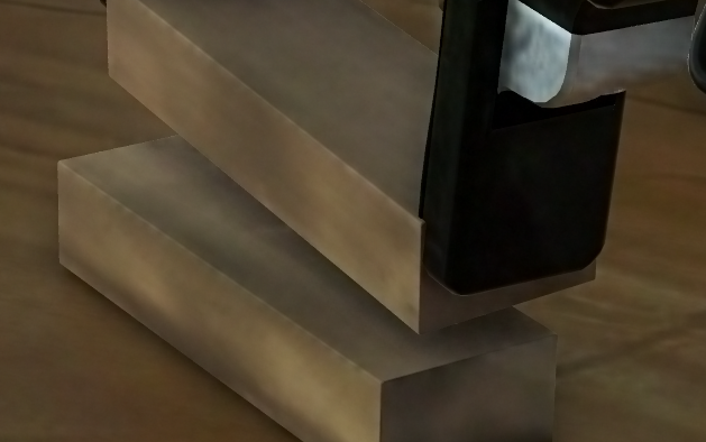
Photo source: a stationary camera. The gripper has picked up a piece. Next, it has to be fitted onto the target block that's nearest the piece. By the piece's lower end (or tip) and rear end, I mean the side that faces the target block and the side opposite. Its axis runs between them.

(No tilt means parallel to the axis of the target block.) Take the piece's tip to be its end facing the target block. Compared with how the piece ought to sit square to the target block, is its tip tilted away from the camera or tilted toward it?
Away from the camera
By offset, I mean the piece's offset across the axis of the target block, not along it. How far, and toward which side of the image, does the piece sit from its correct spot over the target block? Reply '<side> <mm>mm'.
right 5.3mm
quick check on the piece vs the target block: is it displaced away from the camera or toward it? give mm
away from the camera, 6.8 mm
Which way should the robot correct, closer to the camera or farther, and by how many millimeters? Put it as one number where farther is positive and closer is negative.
-6.8 mm
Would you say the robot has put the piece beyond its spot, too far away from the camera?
Yes
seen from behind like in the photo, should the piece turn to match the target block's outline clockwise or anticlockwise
anticlockwise
